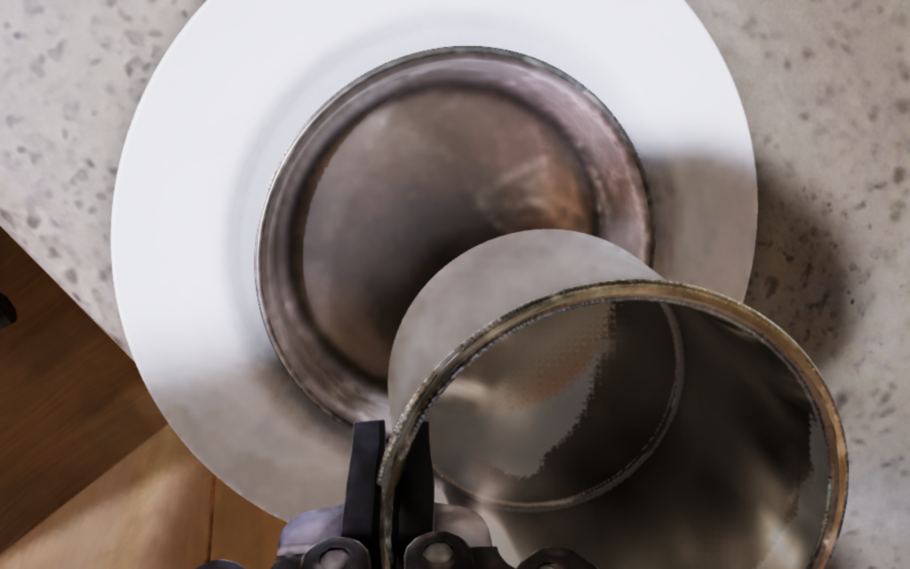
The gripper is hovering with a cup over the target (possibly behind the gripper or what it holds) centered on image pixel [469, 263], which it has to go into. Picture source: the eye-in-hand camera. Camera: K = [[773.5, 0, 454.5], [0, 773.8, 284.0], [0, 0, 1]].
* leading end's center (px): (538, 375)
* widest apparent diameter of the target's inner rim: 402 px
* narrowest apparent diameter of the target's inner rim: 374 px
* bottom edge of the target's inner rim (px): (468, 446)
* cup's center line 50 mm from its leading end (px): (581, 451)
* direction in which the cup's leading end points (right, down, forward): [-0.10, -0.25, 0.96]
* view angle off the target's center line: 21 degrees
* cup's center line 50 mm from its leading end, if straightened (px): (612, 449)
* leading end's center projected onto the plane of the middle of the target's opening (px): (511, 348)
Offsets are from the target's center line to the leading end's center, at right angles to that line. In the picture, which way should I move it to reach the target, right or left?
left
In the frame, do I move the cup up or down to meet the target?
up
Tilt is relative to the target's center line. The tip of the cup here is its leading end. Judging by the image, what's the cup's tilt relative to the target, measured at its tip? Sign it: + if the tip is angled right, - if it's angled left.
9°
